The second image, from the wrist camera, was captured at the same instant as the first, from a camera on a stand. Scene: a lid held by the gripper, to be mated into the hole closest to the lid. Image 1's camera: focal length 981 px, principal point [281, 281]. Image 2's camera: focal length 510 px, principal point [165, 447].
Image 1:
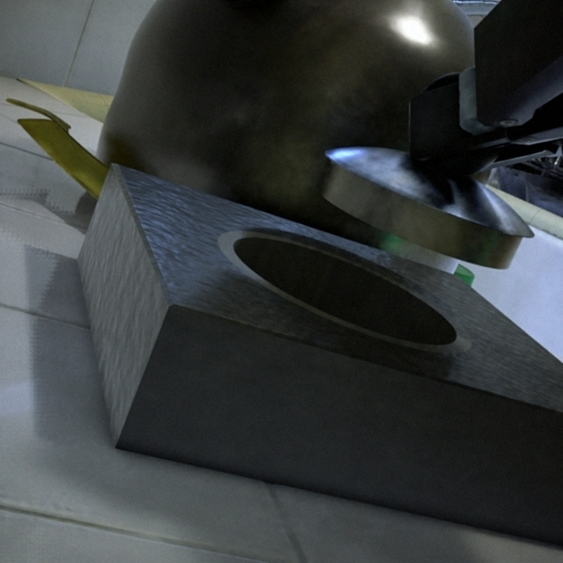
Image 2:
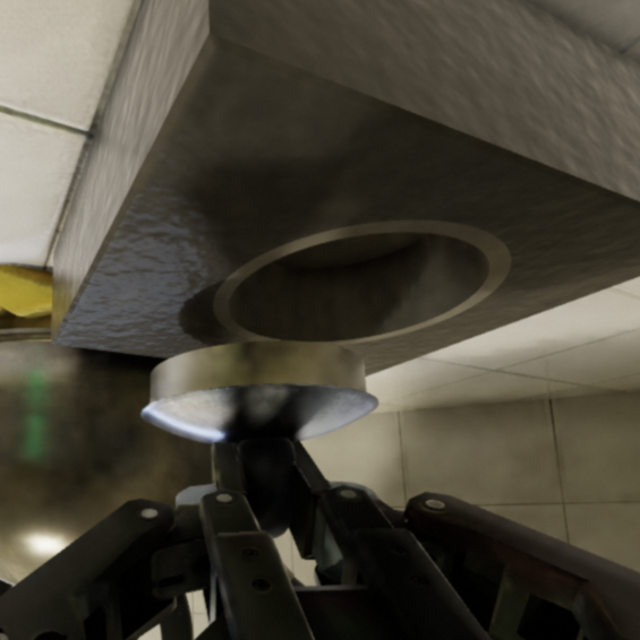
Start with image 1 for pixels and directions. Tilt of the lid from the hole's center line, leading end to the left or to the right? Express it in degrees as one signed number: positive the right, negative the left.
1
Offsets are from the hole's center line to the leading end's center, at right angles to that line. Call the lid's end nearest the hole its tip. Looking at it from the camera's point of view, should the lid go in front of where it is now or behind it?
front
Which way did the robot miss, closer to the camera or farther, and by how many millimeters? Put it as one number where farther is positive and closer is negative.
+28.0 mm
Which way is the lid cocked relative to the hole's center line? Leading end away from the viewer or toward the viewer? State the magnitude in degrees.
0°
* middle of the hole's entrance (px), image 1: [345, 287]
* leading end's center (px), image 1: [414, 227]
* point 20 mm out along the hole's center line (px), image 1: [370, 230]
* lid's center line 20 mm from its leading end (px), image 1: [437, 172]
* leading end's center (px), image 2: [253, 375]
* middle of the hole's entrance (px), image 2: [348, 299]
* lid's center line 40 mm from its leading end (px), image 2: [257, 497]
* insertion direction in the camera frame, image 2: [0.00, -0.99, 0.15]
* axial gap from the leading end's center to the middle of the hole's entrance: 22.1 mm
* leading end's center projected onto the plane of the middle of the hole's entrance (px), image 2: [251, 312]
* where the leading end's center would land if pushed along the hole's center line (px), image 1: [388, 286]
